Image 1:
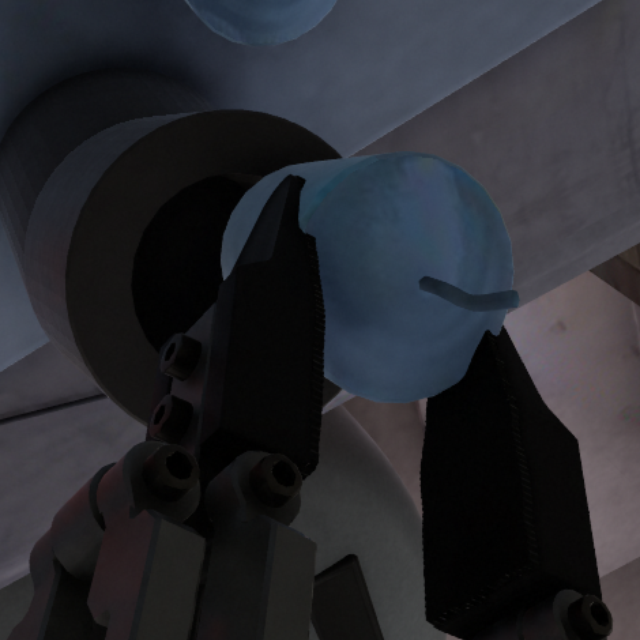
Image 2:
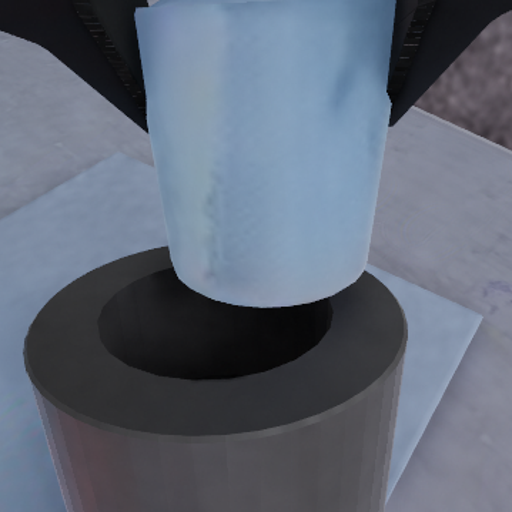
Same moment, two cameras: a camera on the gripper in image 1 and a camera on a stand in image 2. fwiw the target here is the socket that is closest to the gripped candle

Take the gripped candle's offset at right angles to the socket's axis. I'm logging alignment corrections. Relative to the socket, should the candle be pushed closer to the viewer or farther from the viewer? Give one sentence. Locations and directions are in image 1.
It should be pushed closer to the viewer.

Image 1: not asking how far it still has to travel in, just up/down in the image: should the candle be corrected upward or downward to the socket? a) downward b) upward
a

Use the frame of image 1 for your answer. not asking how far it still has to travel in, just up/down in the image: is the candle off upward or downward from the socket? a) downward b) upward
b
